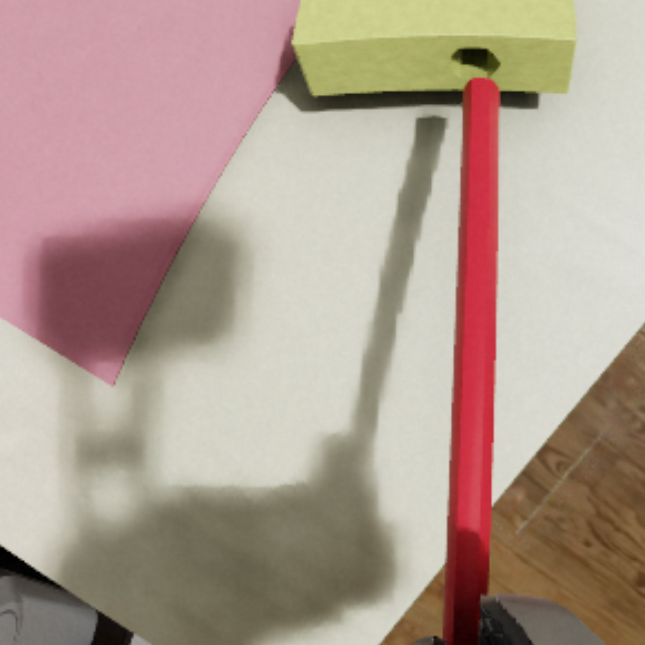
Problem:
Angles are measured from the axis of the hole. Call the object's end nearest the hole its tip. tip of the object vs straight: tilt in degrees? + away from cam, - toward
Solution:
+2°

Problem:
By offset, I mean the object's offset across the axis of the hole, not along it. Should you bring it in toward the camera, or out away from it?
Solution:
Out away from it

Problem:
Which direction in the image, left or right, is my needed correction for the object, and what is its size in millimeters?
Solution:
Left, 2 mm

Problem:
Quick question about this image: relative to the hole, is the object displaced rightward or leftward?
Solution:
It's displaced rightward.

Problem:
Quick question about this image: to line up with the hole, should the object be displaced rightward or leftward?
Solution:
It should be displaced leftward.
